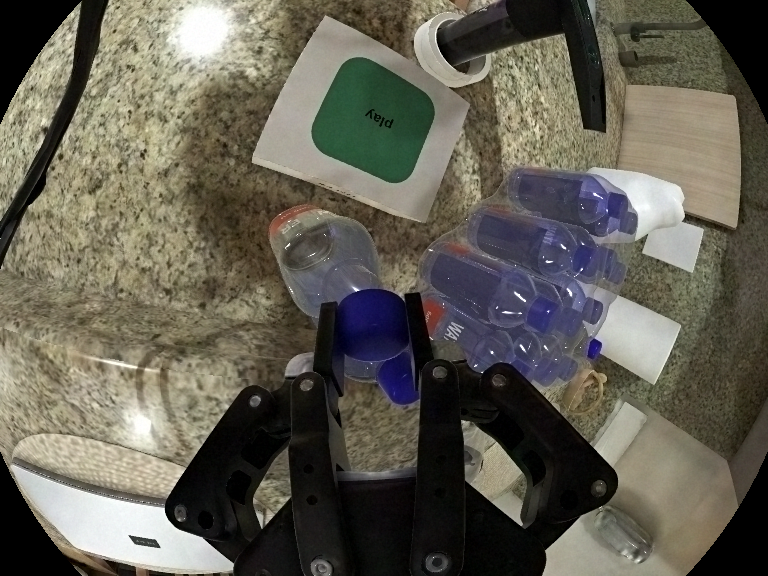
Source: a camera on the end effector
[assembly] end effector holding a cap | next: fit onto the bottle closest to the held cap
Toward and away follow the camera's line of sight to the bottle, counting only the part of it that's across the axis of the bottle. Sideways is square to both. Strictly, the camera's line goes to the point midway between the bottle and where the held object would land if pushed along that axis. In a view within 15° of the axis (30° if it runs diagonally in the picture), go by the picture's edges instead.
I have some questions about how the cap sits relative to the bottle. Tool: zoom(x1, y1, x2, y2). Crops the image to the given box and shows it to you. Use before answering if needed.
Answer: zoom(320, 230, 450, 360)
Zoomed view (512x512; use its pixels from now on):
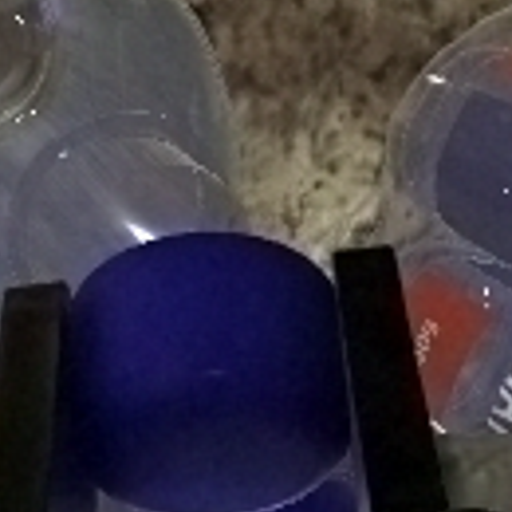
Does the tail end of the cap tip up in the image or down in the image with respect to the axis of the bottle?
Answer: Down
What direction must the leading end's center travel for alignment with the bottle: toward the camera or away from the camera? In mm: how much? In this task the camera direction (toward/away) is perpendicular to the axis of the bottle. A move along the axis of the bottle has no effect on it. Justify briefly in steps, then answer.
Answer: Leading end at (203, 317), bottle at (161, 265)
Gap along the axis ≈ 11.4 mm
Pushed straight on, it lands at (166, 280)
Its miss has a component of 14.1 px away from the camera
Scale that way ≈ 6.91 px/mm
Offset = 14.1 / 6.91 = 2.0 mm
So: Toward, 2.0 mm
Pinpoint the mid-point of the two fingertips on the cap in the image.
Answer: (205, 320)
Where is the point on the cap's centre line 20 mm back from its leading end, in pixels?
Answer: (213, 470)
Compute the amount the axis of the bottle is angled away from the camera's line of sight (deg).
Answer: 32 degrees
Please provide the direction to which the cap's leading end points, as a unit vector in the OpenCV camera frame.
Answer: [-0.08, -0.75, 0.65]
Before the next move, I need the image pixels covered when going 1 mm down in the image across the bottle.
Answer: 8.2
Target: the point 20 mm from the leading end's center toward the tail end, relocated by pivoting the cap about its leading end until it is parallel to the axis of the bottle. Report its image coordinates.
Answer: (284, 397)
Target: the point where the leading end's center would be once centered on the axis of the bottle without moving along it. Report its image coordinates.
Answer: (198, 302)
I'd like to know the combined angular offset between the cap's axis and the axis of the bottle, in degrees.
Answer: 34 degrees
